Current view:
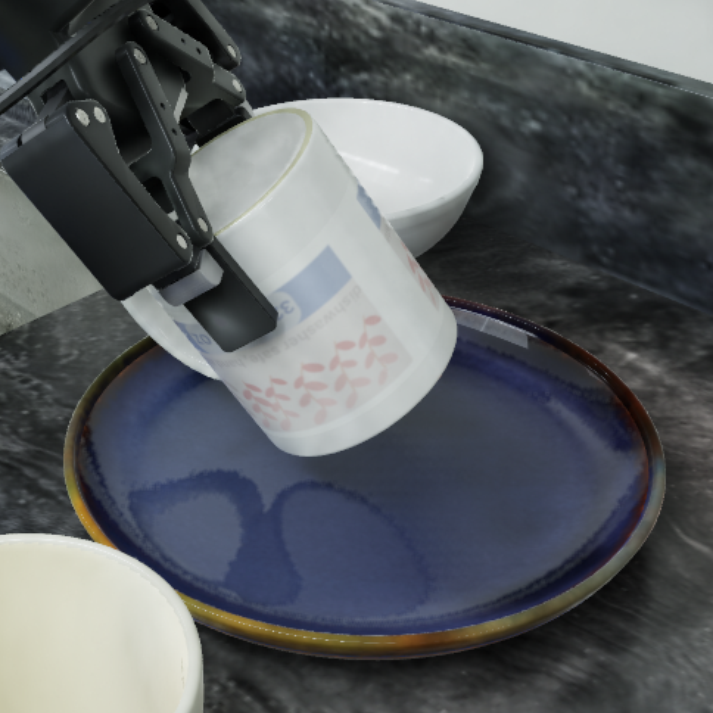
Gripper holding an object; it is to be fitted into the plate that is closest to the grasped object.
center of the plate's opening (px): [356, 432]
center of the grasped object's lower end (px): [360, 376]
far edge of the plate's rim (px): [358, 289]
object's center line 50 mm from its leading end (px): [285, 278]
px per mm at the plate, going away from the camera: 1.6
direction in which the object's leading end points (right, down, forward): [0.59, 0.71, 0.39]
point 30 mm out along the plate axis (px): [356, 366]
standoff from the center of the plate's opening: 25 mm
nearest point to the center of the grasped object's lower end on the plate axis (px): [356, 378]
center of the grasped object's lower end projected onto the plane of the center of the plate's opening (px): [360, 430]
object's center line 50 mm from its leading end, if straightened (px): [362, 257]
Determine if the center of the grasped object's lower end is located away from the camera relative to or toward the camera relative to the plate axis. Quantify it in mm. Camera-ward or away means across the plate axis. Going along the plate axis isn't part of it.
away, 1 mm
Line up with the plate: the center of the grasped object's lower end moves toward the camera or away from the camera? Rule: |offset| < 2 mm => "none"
none
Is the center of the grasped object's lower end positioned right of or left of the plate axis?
right
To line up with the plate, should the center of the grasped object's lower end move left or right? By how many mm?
left, 1 mm
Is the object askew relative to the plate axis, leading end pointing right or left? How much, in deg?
right, 32°
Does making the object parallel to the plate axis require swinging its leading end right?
no
